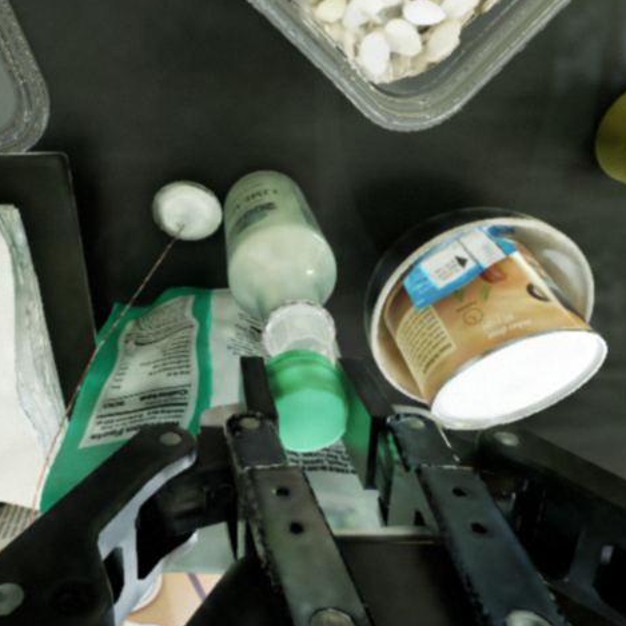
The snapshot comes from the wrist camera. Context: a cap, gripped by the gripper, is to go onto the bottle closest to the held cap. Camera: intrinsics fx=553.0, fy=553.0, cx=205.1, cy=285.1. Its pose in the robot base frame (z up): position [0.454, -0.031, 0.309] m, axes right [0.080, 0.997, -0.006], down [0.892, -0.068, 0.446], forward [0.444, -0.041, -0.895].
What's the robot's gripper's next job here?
Move the cap 4 mm to the right and 2 mm further from the camera. Then push it straight on.

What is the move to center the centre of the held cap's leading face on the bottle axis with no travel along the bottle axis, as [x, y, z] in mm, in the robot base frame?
[1.5, 4.6, 0.0]

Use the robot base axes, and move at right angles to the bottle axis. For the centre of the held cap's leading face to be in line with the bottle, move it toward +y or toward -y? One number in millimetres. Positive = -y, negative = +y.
-5

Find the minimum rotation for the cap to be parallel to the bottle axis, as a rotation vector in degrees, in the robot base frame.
[1, -1, 0]

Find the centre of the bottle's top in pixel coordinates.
(305, 360)

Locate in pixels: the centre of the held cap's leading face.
(297, 381)

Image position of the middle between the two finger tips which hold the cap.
(297, 385)

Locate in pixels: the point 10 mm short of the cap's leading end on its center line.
(302, 402)

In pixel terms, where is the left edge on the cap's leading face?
(258, 390)

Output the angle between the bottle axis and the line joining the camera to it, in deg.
35.4 deg

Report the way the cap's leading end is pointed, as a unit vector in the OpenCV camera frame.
[-0.01, -0.47, 0.88]

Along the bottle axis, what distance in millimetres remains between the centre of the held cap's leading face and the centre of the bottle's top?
14 mm

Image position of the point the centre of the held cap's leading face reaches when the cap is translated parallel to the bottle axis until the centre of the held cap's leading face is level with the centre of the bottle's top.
(291, 357)

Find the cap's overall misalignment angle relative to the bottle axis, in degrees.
1.5 deg
